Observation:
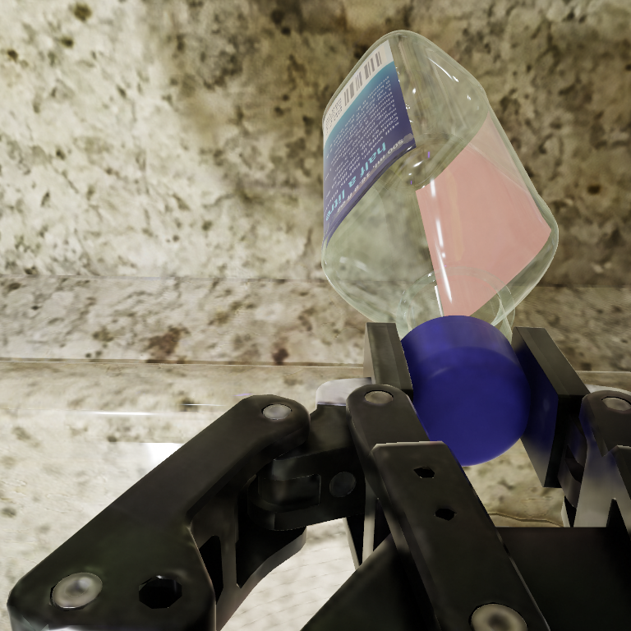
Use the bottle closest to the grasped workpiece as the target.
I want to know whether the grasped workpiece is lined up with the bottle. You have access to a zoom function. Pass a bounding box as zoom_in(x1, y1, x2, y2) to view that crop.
zoom_in(320, 260, 530, 470)
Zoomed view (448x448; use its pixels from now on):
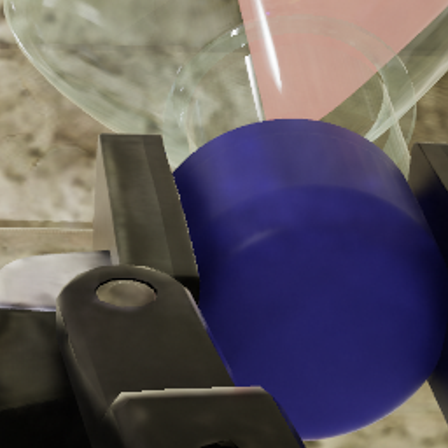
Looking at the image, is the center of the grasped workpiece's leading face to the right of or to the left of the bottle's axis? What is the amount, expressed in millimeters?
left, 4 mm
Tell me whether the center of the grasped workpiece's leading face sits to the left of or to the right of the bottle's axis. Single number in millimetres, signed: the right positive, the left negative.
-4
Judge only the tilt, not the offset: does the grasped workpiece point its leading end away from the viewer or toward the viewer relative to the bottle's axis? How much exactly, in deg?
away, 12.0°
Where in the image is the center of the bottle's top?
(306, 195)
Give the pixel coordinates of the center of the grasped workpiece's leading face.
(280, 240)
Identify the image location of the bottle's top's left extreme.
(200, 218)
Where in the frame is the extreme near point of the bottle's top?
(287, 111)
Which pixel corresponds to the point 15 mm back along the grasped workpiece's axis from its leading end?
(303, 310)
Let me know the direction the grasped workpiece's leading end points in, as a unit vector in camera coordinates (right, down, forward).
[0.02, -0.41, 0.91]
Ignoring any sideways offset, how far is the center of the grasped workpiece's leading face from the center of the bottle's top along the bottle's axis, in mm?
7 mm
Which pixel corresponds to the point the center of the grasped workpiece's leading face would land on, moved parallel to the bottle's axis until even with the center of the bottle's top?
(271, 199)
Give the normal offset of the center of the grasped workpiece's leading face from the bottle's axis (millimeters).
4 mm
